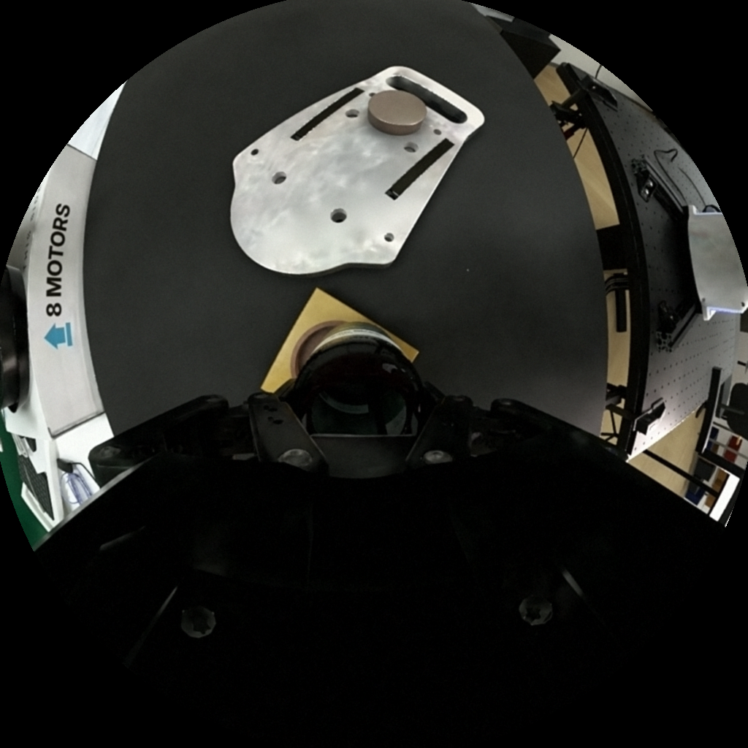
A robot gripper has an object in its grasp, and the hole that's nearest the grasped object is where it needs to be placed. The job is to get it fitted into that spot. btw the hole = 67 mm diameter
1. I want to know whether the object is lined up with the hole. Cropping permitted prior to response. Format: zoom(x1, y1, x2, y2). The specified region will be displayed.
zoom(250, 280, 470, 500)
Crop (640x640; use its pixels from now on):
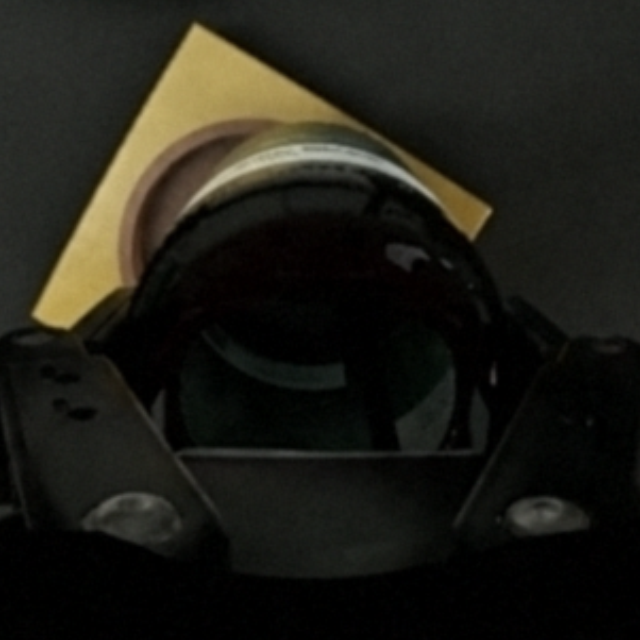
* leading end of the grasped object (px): (311, 239)
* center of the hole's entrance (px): (250, 255)
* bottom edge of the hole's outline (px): (255, 371)
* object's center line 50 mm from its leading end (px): (314, 298)
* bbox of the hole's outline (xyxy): [131, 133, 372, 371]
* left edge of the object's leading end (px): (199, 240)

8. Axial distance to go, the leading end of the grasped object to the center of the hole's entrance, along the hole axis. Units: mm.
Hard to tell when looking along the axis: about 0 to 16 mm. A look from the side would settle it.
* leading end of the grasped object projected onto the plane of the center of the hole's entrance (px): (311, 236)
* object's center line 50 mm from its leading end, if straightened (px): (312, 279)

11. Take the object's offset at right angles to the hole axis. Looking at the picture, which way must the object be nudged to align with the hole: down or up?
Down

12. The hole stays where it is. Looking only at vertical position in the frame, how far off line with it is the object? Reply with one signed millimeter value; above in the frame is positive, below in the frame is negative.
+5 mm

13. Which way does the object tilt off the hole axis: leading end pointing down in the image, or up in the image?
up
